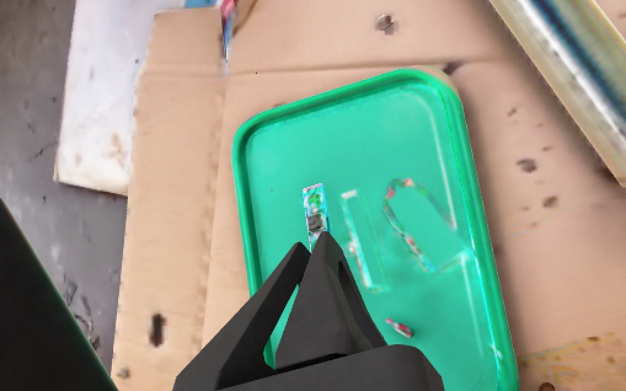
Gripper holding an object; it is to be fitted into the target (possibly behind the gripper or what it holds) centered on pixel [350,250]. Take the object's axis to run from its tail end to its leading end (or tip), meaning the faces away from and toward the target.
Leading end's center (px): [322, 241]
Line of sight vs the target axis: 17°
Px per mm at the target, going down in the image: 1.8
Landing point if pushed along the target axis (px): [347, 235]
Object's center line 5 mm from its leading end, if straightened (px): [318, 242]
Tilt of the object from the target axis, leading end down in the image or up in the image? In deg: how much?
17° down
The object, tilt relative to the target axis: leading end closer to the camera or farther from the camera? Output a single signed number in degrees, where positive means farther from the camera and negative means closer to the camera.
-1
